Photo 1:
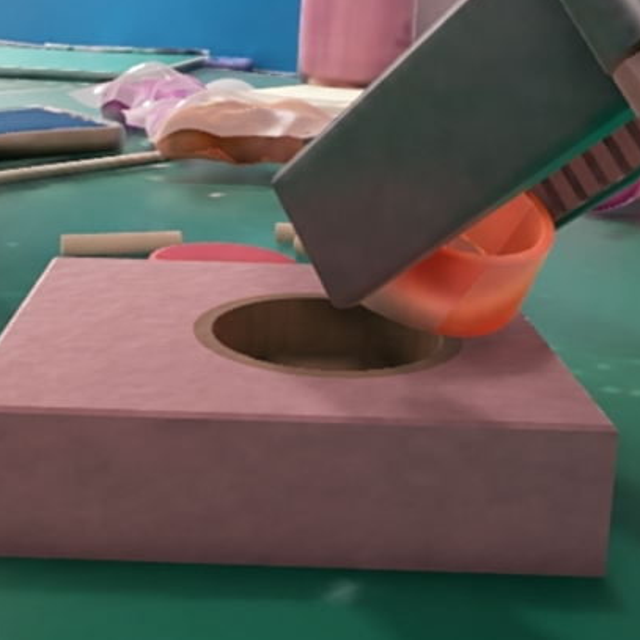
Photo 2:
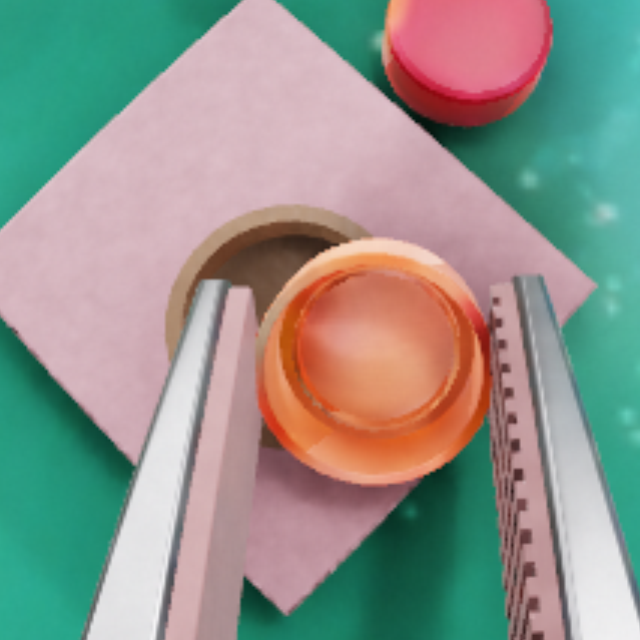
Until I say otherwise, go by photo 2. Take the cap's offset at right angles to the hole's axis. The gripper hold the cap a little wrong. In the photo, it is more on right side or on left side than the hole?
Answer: Right side
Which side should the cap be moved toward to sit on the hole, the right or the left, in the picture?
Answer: left
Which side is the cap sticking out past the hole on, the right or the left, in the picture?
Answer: right
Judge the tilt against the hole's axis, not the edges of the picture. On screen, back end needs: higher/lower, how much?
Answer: Higher, 21°
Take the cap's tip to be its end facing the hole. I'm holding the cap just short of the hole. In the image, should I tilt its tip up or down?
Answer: Down
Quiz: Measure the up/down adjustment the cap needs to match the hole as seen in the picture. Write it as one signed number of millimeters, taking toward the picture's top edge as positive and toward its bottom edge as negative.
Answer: +4.2 mm
